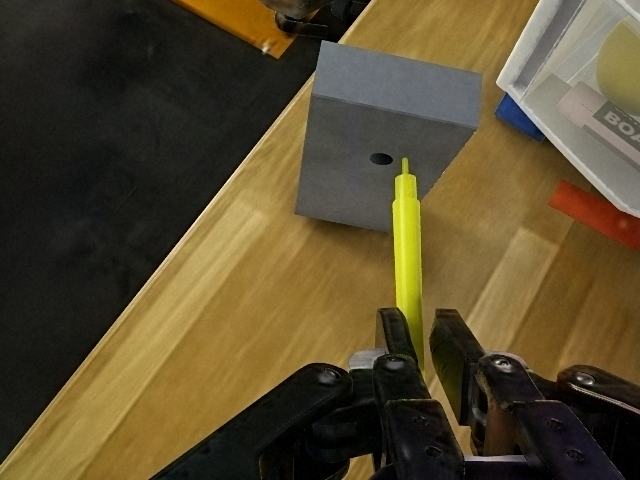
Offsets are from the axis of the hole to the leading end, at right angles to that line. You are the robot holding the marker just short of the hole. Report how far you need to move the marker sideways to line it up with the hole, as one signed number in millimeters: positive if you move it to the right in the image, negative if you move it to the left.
-10.0 mm
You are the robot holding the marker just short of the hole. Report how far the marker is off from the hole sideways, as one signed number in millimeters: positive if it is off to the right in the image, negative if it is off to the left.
+10.0 mm
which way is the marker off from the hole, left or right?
right
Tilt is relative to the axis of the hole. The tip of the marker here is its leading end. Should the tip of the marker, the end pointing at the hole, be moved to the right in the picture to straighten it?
Yes
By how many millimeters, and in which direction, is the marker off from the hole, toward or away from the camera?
15.4 mm toward the camera
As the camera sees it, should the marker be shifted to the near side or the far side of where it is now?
the far side
